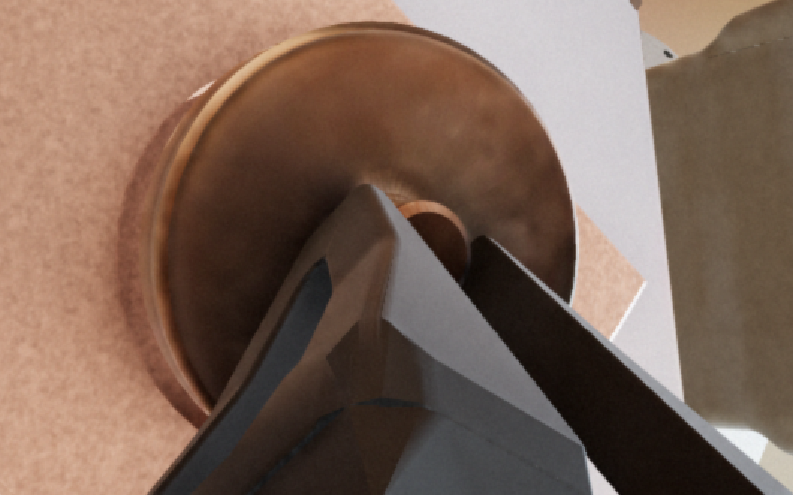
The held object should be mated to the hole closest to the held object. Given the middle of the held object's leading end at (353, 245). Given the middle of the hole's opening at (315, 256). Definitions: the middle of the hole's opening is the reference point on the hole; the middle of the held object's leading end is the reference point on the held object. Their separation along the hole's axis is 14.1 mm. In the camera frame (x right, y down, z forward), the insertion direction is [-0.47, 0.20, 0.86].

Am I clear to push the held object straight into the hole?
Not yet. Swing the held object's tail end 8 degrees up in the image and 8 degrees away from the camera, pivoting on its leading end. Then push it straight in.

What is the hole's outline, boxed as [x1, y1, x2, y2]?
[115, 61, 481, 467]

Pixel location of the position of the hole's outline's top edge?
(272, 62)

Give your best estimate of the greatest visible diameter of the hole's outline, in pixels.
407 px

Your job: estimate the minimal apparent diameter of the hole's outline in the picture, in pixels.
364 px

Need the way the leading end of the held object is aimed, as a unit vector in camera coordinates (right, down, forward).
[-0.38, 0.05, 0.93]

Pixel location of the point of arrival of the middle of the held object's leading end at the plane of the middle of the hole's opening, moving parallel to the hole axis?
(315, 254)
